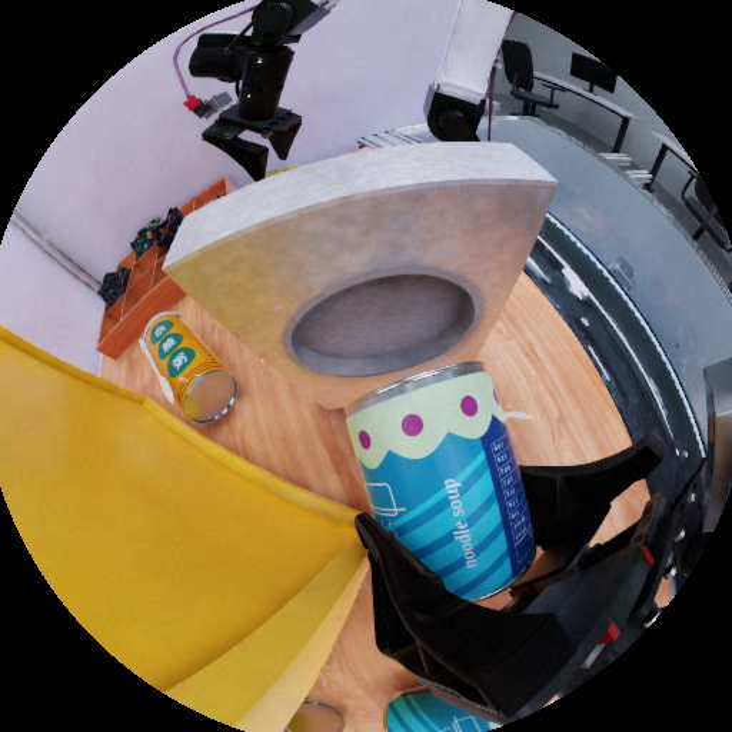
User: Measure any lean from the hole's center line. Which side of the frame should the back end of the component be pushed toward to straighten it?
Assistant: Left

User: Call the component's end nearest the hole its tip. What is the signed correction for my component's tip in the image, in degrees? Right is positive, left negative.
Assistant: 4°

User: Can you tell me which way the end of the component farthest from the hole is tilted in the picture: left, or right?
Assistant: Right

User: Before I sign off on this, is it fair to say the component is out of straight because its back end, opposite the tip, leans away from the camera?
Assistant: Yes

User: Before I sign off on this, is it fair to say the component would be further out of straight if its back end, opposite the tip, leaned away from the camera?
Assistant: Yes

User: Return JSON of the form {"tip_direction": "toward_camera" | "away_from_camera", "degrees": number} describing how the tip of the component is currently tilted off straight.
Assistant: {"tip_direction": "toward_camera", "degrees": 7}

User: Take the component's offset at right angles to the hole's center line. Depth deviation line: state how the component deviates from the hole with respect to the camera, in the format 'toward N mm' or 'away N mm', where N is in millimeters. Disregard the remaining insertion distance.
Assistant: away 33.1 mm

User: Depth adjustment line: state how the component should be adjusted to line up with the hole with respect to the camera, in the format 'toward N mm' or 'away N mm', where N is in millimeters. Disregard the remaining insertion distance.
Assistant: toward 33.1 mm

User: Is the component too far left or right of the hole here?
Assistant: right
